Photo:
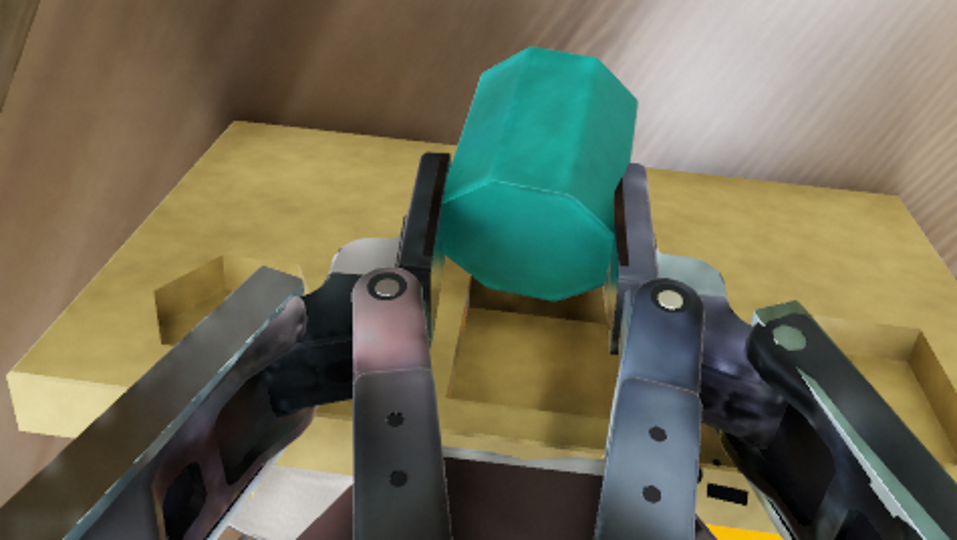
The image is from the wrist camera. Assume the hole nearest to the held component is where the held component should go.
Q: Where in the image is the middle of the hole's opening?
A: (544, 340)
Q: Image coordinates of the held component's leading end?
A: (536, 223)
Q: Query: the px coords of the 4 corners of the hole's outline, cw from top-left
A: (470, 273), (625, 292), (636, 423), (445, 398)
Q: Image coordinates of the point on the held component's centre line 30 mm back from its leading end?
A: (547, 138)
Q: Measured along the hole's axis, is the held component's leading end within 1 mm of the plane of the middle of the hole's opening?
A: No
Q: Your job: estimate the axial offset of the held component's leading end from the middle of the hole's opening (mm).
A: 20.4 mm
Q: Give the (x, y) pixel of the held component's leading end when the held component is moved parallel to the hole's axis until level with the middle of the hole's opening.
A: (527, 292)
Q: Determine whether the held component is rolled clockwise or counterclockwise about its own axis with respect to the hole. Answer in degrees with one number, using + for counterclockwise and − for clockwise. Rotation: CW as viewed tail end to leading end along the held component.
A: -5
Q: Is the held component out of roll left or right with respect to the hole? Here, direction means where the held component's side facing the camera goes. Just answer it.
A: Left
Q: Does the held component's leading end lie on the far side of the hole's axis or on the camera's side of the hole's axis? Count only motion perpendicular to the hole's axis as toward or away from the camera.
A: Far side
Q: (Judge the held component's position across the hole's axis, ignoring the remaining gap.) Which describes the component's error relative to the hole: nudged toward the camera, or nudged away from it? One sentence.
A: It's nudged away from the camera.
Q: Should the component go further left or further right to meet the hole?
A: right
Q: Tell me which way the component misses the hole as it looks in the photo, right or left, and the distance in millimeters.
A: Left, 5.4 millimeters
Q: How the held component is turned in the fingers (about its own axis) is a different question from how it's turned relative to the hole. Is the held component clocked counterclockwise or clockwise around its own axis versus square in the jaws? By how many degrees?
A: Clockwise, 8°
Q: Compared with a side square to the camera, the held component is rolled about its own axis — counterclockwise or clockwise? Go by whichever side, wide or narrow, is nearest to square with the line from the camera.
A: Clockwise
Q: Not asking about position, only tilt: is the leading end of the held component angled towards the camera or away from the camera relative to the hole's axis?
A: Away
